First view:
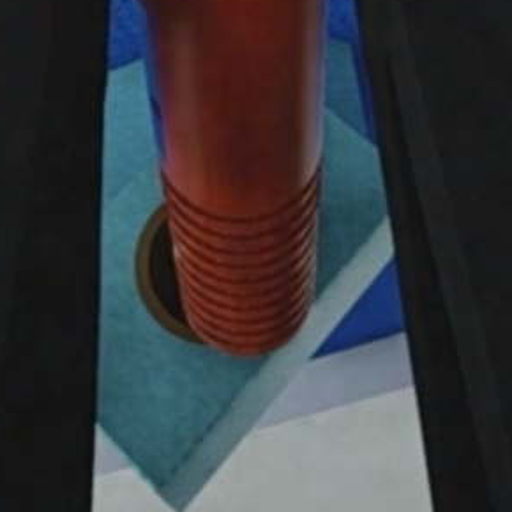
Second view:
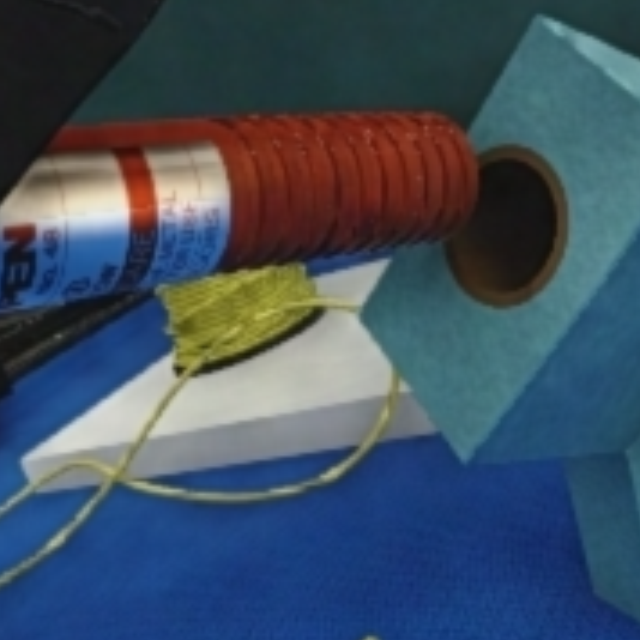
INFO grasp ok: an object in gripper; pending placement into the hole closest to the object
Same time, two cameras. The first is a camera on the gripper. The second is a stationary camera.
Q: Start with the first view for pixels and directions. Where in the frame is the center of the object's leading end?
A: (247, 291)
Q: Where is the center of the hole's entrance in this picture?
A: (212, 261)
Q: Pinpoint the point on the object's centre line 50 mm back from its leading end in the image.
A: (235, 62)
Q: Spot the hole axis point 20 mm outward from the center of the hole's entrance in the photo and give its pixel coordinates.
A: (205, 218)
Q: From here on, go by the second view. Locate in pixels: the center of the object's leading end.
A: (433, 176)
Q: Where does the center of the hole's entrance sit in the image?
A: (502, 225)
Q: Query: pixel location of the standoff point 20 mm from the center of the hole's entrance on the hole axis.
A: (396, 207)
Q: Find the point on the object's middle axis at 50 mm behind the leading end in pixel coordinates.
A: (90, 210)
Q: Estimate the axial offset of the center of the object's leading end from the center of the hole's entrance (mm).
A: 8.3 mm
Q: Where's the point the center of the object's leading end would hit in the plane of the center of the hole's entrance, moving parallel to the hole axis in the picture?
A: (474, 185)
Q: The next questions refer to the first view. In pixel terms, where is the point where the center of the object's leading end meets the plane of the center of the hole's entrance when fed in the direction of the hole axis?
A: (248, 306)
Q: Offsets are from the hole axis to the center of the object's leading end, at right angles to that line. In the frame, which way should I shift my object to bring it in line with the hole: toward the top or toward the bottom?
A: top
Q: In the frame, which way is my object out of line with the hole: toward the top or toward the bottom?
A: bottom
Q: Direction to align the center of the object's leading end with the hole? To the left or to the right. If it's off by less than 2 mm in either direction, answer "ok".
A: Left
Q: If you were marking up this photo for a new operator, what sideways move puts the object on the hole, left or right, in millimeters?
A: Left, 4.7 mm
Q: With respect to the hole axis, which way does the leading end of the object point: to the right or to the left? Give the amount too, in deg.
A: 0.0°
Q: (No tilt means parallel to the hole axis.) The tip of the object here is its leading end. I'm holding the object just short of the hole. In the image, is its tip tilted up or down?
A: Down
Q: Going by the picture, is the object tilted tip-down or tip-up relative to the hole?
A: tip-down
